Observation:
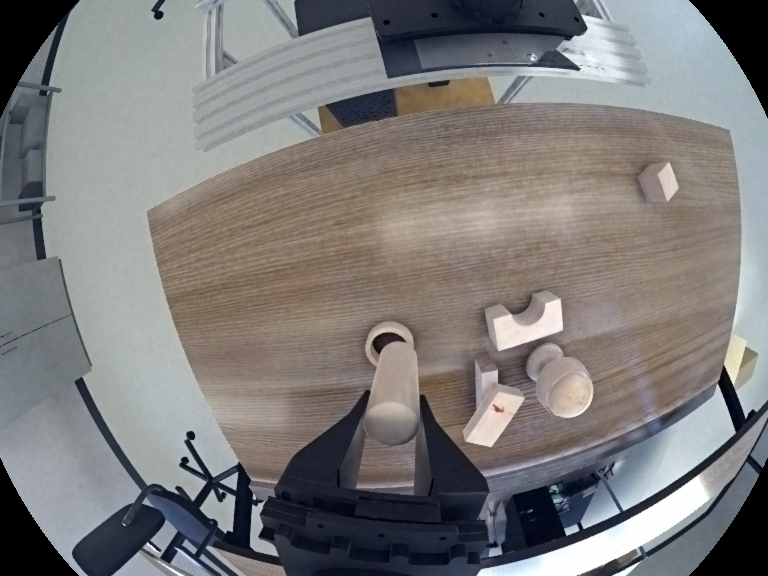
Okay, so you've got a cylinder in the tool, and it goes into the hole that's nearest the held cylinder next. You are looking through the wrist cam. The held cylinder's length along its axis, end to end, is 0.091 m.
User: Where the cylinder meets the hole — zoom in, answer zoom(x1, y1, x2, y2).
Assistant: zoom(320, 320, 490, 490)
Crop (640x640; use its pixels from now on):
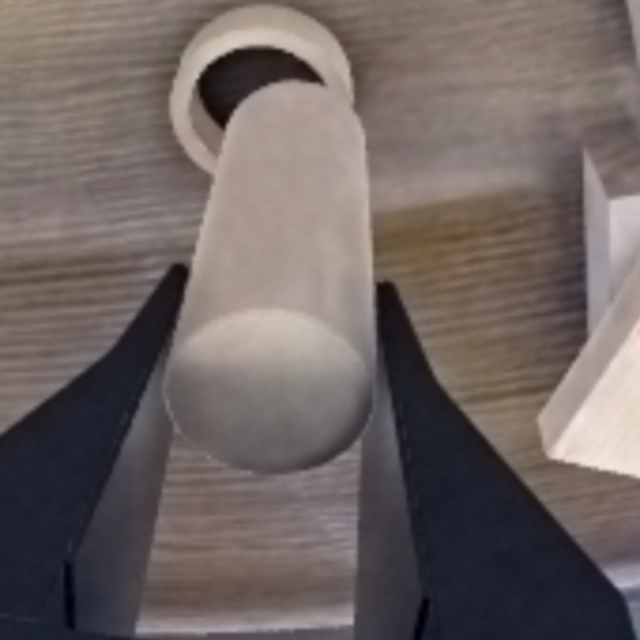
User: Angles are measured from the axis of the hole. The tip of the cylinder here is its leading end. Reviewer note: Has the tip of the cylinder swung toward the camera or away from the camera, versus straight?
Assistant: The tip has swung 5° away from the camera.
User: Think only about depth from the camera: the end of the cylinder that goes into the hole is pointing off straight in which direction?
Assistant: Away from the camera
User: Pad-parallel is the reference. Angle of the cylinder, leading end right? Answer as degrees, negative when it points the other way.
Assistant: 0
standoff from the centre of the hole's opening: 15.4 mm
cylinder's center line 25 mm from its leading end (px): (290, 196)
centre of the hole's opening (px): (260, 111)
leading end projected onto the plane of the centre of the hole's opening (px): (297, 114)
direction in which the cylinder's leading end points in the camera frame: [0.08, -0.16, 0.98]
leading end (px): (294, 146)
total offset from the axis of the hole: 8.6 mm
